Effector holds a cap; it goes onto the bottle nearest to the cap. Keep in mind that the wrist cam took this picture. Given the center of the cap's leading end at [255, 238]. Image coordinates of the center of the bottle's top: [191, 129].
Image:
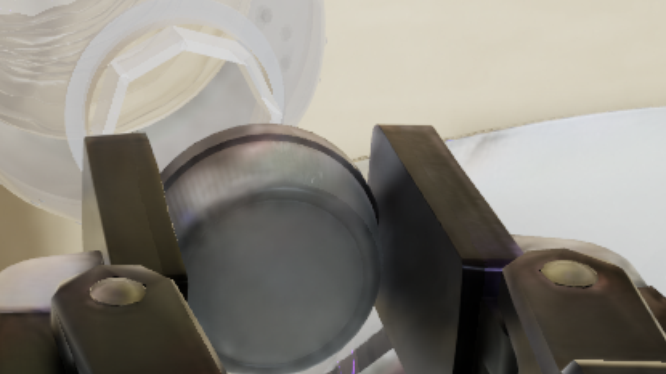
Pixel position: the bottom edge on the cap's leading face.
[249, 346]
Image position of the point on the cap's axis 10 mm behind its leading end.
[271, 278]
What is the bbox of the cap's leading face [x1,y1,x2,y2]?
[134, 123, 376, 345]
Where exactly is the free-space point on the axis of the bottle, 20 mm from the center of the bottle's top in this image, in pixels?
[230, 182]
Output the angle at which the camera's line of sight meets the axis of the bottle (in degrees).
23.0°
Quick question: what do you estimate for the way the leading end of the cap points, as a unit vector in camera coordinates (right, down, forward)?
[-0.08, -0.42, 0.91]
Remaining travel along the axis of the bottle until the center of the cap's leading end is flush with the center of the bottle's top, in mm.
20.7 mm
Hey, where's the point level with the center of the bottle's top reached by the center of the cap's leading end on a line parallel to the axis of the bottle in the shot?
[213, 178]
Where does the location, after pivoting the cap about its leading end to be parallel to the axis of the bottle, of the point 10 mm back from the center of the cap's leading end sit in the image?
[279, 272]
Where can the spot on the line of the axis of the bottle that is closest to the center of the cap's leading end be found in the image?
[232, 185]
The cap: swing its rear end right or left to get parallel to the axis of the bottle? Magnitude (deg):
right, 5.2°
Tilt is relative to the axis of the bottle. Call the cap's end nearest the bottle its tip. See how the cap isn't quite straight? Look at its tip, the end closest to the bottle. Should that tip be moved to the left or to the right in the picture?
Left
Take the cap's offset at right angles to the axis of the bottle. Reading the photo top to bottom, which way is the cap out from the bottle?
Toward the bottom
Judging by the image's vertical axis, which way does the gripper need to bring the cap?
Up
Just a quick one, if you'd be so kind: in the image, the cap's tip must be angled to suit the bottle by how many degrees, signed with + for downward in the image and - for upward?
+4.2°
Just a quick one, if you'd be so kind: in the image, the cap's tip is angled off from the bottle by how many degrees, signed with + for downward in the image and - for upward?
-4.2°
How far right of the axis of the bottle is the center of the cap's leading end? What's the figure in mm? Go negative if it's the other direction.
3.2
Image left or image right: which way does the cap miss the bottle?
Image right
